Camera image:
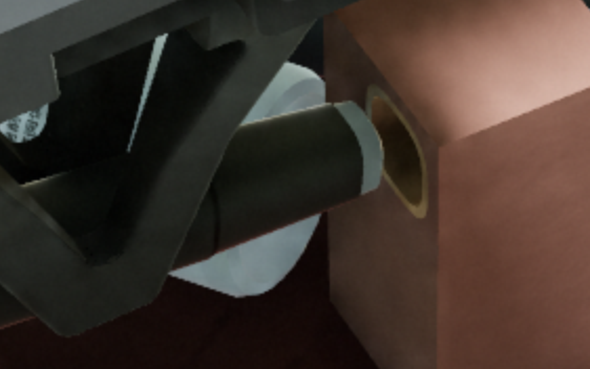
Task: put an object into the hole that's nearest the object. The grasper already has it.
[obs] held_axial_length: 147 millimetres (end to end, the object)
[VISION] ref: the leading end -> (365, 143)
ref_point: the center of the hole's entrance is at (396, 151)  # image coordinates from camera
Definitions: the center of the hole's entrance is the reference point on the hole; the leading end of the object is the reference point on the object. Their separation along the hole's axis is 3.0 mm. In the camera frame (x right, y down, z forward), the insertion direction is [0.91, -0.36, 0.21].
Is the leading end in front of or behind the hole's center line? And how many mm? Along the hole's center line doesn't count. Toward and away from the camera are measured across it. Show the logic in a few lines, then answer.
Leading end at (365, 143), hole at (396, 151)
Gap along the axis ≈ 3.0 mm
Pushed straight in, it lands at (385, 136)
Its miss has a component of 4.7 px away from the viewer
Scale that way ≈ 2.46 px/mm
Offset = 4.7 / 2.46 = 1.9 mm
Answer: 1.9 mm behind
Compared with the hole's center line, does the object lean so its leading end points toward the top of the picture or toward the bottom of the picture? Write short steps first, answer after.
Leading end at (365, 143)
30 mm back along its center line: (162, 207)
If it were straight, that would be at (164, 224)
The difference has a component of 16.0 px toward the top of the picture
At about 7.57 px/mm, that's 16.0 / 7.57 = 2.1 mm
Its rear end leans asin(2.1 / 30) = 4° that way, so its leading end points toward the bottom of the picture
Answer: down
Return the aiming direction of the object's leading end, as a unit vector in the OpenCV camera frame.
[0.92, -0.29, 0.26]
